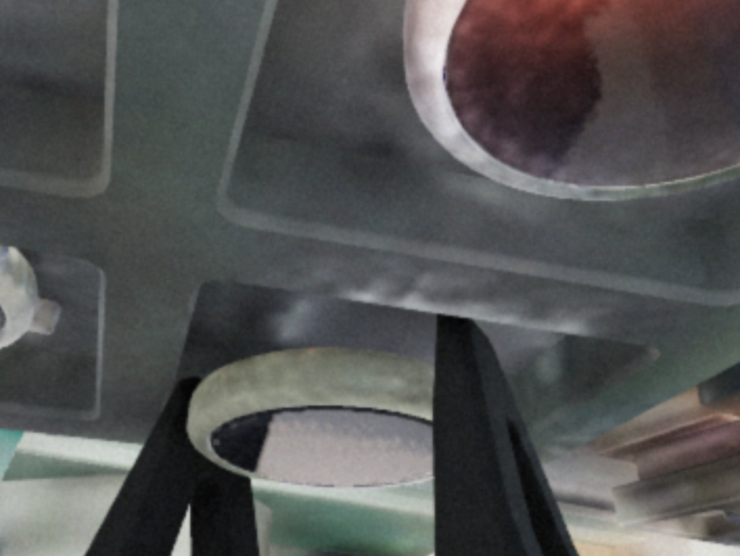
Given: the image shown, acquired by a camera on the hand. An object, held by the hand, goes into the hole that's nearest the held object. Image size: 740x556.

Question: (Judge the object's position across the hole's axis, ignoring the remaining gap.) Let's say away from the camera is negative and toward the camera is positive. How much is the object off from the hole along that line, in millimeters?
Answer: +3 mm

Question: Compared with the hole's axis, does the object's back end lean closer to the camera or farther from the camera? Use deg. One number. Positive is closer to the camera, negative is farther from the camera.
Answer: 1.0

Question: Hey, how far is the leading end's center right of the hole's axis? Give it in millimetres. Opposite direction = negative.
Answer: -6

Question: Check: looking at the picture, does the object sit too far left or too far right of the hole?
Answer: Too far left

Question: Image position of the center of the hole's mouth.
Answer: (374, 395)

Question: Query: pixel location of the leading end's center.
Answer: (335, 400)

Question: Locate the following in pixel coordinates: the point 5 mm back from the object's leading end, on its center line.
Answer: (335, 431)

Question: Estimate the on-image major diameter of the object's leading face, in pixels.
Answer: 283

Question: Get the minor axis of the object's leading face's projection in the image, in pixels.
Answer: 106

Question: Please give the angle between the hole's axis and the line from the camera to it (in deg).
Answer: 69.6

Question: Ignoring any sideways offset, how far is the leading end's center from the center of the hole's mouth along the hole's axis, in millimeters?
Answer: 2 mm

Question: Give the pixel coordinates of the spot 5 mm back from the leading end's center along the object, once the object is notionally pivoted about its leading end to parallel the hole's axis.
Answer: (335, 431)

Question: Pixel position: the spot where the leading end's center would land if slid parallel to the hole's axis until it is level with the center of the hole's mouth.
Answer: (336, 387)

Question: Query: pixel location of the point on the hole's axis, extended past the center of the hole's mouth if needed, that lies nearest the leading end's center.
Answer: (375, 408)

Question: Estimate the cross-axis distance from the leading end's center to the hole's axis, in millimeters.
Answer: 7
